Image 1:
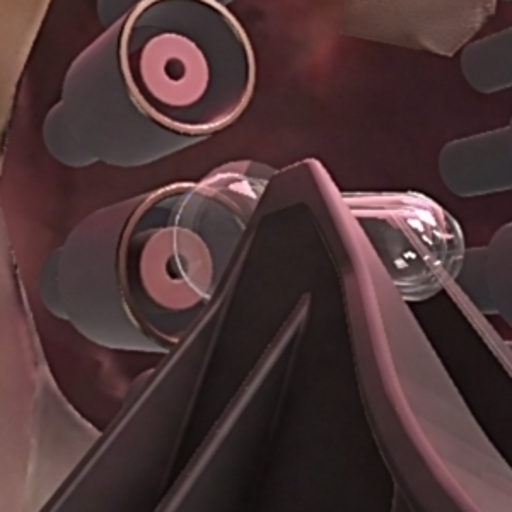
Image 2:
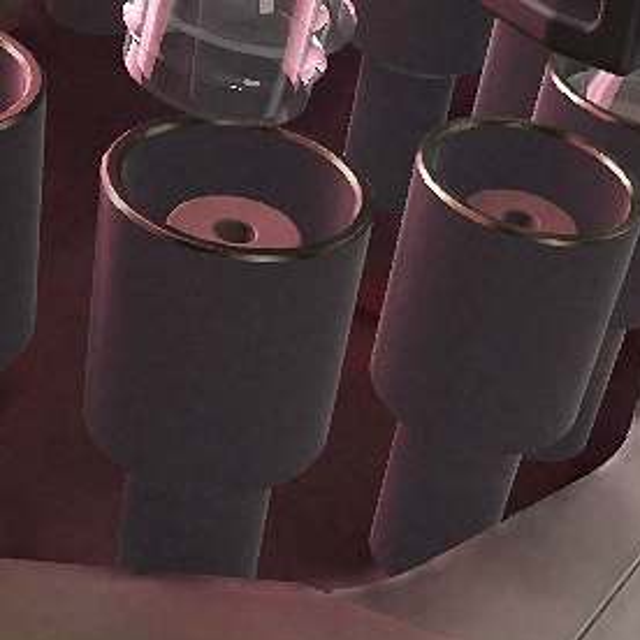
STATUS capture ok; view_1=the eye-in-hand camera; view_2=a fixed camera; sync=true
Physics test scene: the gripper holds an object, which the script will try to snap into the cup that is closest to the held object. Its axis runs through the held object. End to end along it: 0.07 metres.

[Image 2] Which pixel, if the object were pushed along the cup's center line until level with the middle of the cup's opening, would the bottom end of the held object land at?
(205, 176)
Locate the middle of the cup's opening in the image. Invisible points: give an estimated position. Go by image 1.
(193, 265)
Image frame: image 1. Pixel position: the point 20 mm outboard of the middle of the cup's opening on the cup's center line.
(235, 260)
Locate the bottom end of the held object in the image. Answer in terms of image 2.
(218, 74)
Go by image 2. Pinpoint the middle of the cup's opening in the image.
(242, 179)
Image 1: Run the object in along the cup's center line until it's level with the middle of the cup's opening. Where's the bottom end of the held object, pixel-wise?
(184, 244)
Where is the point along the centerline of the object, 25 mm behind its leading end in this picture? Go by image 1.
(280, 240)
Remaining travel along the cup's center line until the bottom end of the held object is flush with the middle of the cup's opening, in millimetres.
16.6 mm
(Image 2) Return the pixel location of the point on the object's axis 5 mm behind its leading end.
(225, 42)
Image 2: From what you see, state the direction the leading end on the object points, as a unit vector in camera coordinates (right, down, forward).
[-0.36, 0.74, 0.57]
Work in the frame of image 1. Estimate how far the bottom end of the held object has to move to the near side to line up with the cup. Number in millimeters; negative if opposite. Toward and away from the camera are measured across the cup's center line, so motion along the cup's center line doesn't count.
-1.4
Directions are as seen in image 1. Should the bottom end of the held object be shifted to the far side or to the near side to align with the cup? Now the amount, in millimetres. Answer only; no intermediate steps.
1.4 mm to the far side
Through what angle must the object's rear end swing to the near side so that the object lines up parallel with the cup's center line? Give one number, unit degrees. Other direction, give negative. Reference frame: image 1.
-1
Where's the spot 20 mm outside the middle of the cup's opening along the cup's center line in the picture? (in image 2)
(260, 55)
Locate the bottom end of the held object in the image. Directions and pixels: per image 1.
(218, 237)
